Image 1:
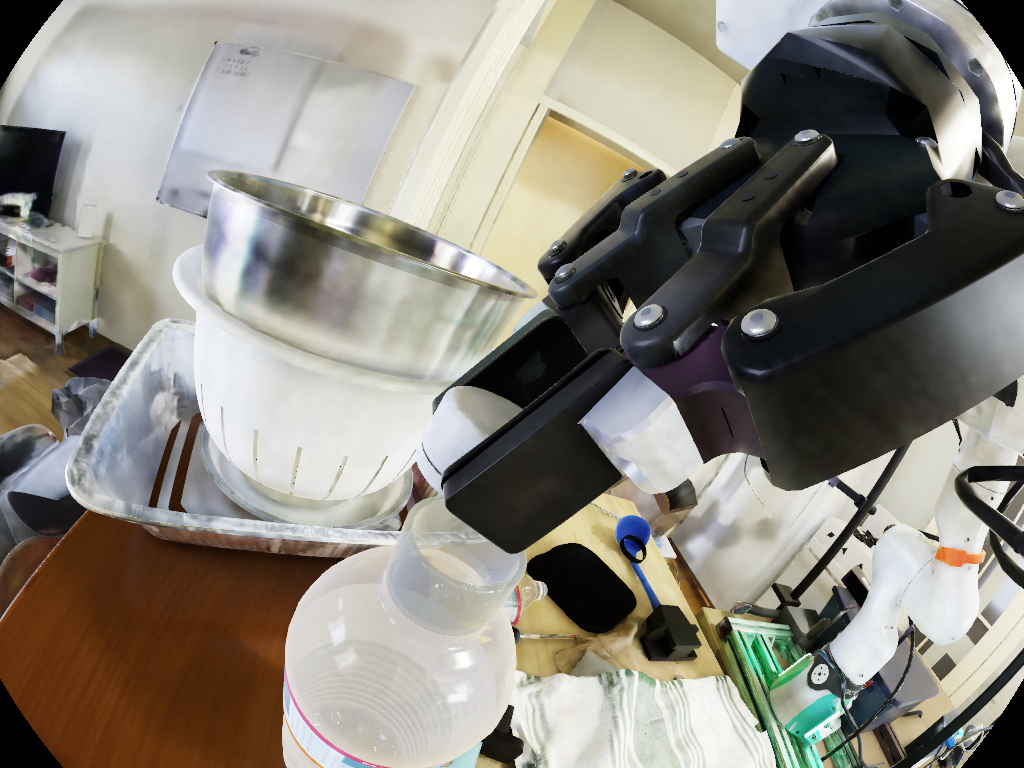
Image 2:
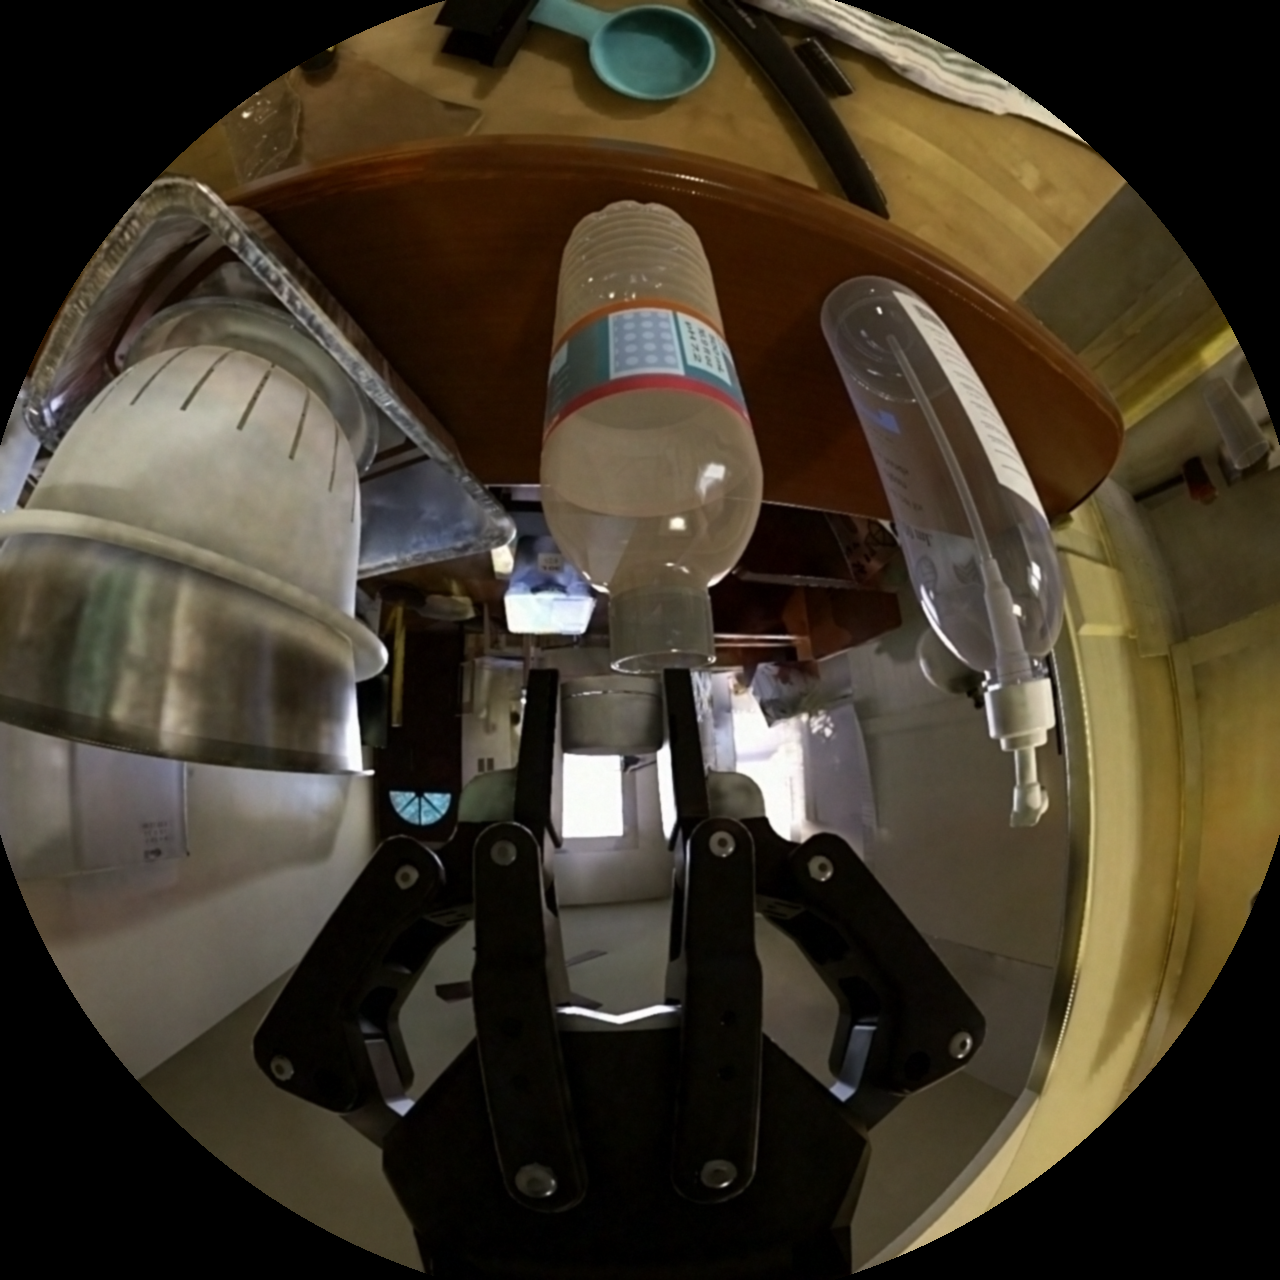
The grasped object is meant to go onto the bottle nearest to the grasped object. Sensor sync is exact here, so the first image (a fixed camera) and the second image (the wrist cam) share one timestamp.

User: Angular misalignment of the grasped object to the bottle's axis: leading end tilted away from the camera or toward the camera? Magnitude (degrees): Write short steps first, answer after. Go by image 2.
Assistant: If it were straight, the grasped object would be seen about 81° from end-on
It's seen about 76° from end-on
Its tail end leans 81 - 76 = 5° toward the camera, so its leading end points away from the camera
Answer: away, 5°
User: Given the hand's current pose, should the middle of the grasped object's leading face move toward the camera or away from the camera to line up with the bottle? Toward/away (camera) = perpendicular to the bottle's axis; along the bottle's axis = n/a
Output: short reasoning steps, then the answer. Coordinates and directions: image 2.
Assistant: Image 2: leading end at (609, 689), bottle at (663, 663)
Image 1: leading end at (470, 475), bottle at (468, 539)
Let g be the gap along the axis, d the offset away from image 2's camera, and s the offset to the right in image 2
s ≈ -13.4 mm
In image 2 it looks 5.4 mm out along the axis: 0.98 g + 0.2 d + 0.01 s = 5.4
In image 1 it looks -6.1 mm across the axis (right is positive): -0.85 d + 0.53 s = -6.1
Solving: g = 5.9 mm, d = -1.2 mm
Answer: away
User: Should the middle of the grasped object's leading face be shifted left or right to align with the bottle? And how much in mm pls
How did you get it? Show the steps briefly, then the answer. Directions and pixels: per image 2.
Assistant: Leading end at (609, 689), bottle at (663, 663)
Gap along the axis ≈ 5.9 mm
Pushed straight on, it lands at (609, 665)
Its miss has a component of 54.3 px left
Scale that way ≈ 4.06 px/mm
Offset = 54.3 / 4.06 = 13.4 mm
Answer: right, 13.4 mm
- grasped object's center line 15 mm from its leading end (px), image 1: (504, 420)
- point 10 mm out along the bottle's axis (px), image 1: (488, 503)
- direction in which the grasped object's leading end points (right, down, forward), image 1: [-0.49, 0.83, 0.26]
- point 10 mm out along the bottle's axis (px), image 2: (665, 703)
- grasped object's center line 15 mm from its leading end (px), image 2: (611, 750)
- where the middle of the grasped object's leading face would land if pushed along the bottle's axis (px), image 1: (460, 495)
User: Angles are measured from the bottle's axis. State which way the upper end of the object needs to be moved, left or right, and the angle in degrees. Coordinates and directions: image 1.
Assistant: Left, 4 degrees
